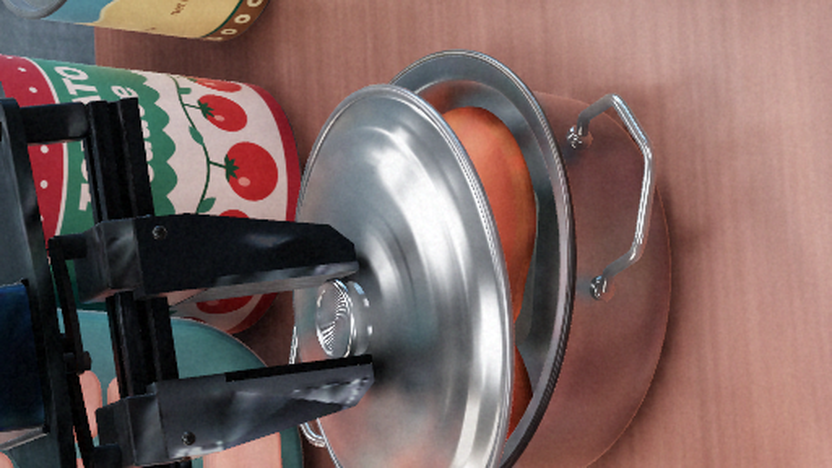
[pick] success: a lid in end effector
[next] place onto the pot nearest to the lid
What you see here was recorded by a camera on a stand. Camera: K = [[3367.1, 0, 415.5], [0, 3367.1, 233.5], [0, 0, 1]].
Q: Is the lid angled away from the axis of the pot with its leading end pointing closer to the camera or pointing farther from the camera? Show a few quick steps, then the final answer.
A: If it were straight, the lid would be seen about 57° from end-on
It's seen about 62° from end-on
Its tail end leans 62 - 57 = 5° farther from the camera, so its leading end points closer to the camera
Answer: Closer
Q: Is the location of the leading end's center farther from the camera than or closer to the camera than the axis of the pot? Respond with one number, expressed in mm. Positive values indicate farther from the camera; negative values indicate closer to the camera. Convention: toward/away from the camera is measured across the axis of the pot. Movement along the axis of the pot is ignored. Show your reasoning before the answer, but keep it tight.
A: Leading end at (406, 312), pot at (434, 279)
Gap along the axis ≈ 18.6 mm
Pushed straight on, it lands at (481, 318)
Its miss has a component of 49.5 px closer to the camera
Scale that way ≈ 2.64 px/mm
Offset = 49.5 / 2.64 = 18.8 mm
Answer: -18.8
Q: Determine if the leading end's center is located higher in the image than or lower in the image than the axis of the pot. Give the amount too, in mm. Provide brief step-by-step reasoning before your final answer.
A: Leading end at (406, 312), pot at (434, 279)
Gap along the axis ≈ 18.6 mm
Pushed straight on, it lands at (481, 318)
Its miss has a component of 34.9 px down in the image
Scale that way ≈ 4.73 px/mm
Offset = 34.9 / 4.73 = 7.4 mm
Answer: Lower, 7.4 mm
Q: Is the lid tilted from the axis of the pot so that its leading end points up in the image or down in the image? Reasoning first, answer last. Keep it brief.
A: Leading end at (406, 312)
10 mm back along its center line: (363, 317)
If it were straight, that would be at (366, 309)
The difference has a component of 8.3 px down in the image
At about 4.89 px/mm, that's 8.3 / 4.89 = 1.7 mm
Its tail end leans asin(1.7 / 10) = 10° that way, so its leading end points up in the image
Answer: Up
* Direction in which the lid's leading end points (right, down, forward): [0.88, -0.09, 0.47]
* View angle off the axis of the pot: 56°
